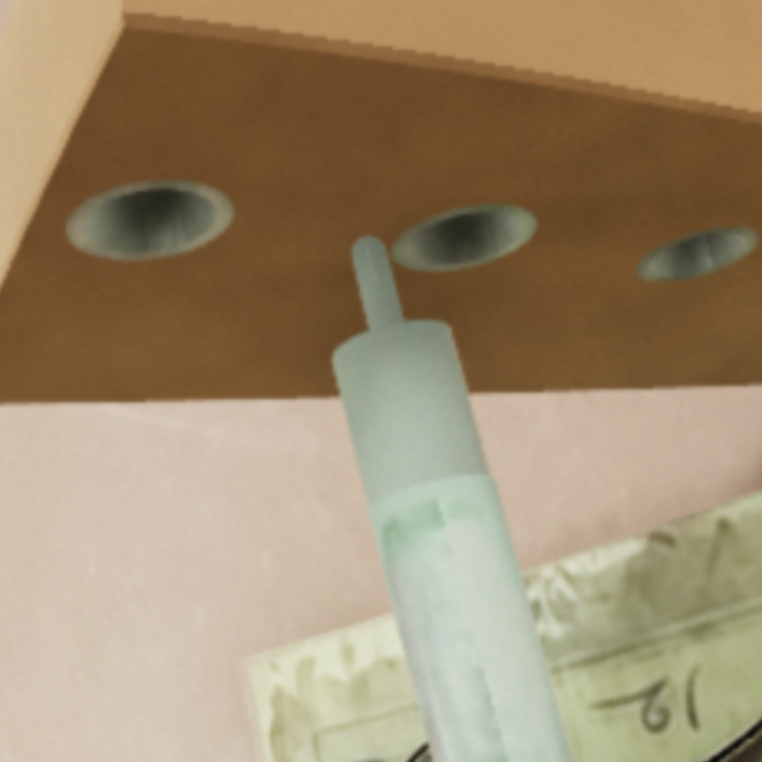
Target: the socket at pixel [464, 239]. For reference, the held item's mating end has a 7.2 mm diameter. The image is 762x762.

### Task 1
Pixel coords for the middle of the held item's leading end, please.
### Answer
[365, 238]
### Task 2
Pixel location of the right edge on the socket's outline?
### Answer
[522, 226]
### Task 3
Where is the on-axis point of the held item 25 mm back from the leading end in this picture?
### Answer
[468, 640]
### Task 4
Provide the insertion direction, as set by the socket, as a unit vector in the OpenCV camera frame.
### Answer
[-0.23, -0.92, 0.31]
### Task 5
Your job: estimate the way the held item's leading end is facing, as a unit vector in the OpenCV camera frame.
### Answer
[-0.26, -0.91, 0.31]
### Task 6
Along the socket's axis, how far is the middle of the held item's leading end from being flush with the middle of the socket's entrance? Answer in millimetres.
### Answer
1.9 mm
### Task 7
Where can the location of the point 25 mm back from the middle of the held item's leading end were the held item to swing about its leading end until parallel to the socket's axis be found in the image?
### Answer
[451, 644]
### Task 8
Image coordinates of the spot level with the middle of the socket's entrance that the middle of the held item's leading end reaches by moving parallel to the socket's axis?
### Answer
[359, 210]
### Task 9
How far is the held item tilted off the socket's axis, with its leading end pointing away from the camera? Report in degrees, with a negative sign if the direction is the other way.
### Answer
0
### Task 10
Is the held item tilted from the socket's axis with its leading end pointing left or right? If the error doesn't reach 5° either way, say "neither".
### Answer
neither
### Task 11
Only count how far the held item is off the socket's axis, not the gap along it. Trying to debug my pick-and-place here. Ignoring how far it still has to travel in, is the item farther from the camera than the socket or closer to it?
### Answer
Closer
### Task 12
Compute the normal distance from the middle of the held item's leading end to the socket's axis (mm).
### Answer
10.1 mm
